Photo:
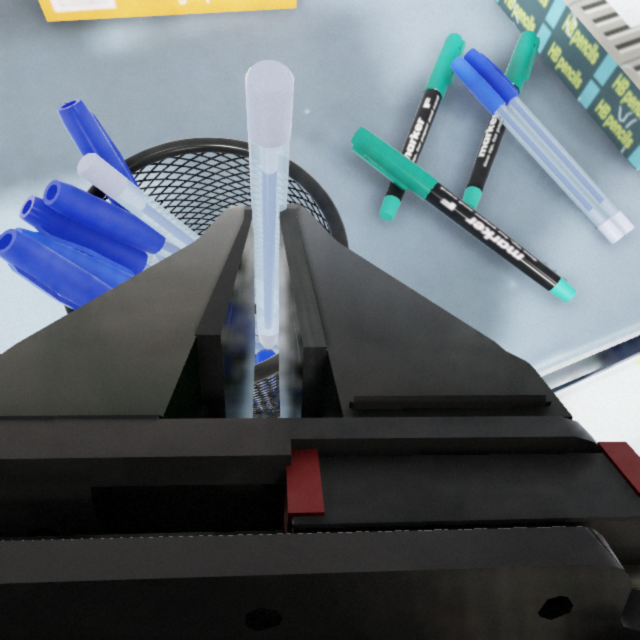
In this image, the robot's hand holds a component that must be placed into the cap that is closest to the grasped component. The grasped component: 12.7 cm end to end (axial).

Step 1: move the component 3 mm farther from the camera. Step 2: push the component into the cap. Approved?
Yes. It's already straight, so go ahead.
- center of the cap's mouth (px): (266, 359)
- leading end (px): (268, 350)
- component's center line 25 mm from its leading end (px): (268, 325)
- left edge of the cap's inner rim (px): (256, 360)
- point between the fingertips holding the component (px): (269, 260)
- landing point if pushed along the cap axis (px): (268, 366)
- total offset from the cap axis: 3 mm
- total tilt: 0°
